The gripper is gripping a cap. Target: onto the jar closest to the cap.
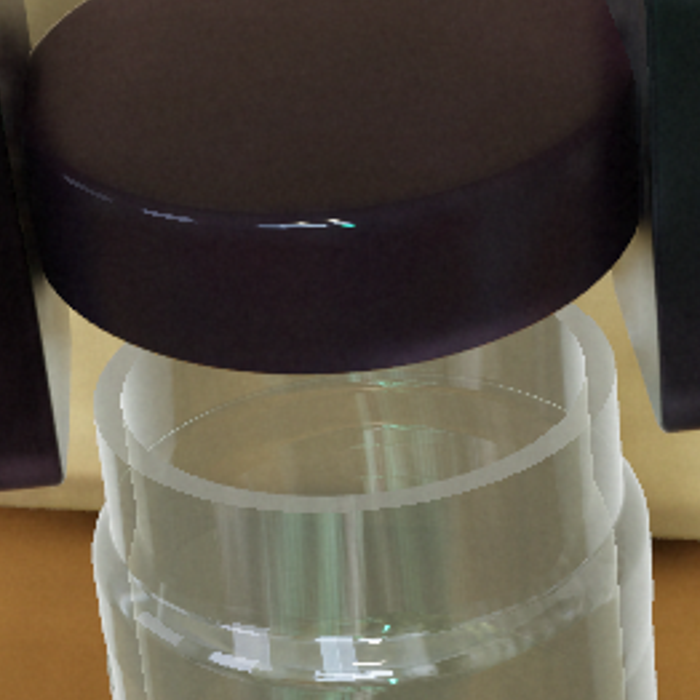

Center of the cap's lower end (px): (333, 201)
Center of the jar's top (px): (350, 374)
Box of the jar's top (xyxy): [92, 260, 615, 512]
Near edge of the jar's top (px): (364, 511)
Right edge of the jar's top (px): (614, 350)
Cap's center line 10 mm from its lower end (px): (321, 81)
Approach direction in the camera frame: [0.13, 0.93, 0.35]
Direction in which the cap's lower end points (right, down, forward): [0.13, 0.88, 0.46]
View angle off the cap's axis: 59.0°
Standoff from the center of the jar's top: 0.0133 m
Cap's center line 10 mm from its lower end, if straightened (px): (319, 74)
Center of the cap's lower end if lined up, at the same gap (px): (332, 211)
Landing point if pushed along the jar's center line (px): (350, 363)
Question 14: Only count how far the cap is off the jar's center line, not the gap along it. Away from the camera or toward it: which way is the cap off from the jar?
away
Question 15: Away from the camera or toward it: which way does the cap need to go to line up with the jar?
toward
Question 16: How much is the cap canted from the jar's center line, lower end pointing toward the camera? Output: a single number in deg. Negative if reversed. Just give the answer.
-7.0
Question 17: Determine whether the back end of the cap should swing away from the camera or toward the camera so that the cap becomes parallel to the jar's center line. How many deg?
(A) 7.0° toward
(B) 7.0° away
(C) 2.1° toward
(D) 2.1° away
B
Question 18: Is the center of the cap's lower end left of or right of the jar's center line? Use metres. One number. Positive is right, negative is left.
0.0001
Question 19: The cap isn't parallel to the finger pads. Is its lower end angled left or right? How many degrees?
Right, 0.1°
